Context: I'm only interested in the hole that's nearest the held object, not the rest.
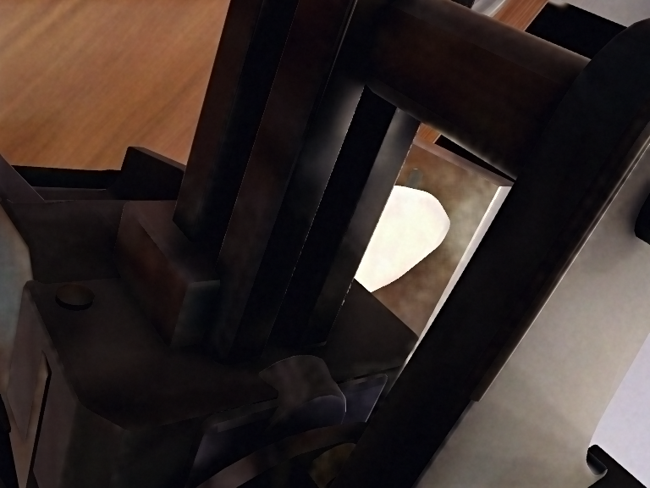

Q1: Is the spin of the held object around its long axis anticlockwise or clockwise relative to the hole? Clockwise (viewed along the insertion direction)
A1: Anticlockwise
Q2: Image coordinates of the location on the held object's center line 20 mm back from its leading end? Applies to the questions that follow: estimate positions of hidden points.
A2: x=405, y=232
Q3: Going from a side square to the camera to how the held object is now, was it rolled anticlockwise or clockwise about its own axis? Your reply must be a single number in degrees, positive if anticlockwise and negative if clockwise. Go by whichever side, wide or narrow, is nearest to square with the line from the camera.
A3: -19
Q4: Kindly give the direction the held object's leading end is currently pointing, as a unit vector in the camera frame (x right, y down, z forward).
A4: [0.66, -0.11, 0.75]
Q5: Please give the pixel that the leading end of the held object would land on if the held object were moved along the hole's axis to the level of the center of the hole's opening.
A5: x=449, y=224
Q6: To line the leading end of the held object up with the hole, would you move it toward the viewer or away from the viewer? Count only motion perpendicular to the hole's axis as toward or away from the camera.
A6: Away
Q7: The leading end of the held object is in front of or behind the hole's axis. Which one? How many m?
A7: 0.0127 m in front
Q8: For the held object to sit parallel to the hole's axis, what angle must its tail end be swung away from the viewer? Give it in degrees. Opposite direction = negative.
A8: -12
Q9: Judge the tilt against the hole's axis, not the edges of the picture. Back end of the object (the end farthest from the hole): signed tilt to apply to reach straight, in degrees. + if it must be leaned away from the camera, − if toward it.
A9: -12°
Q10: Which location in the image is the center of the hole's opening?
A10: x=402, y=205
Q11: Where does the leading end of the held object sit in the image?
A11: x=447, y=225
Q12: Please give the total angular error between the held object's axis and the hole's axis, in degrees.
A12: 12
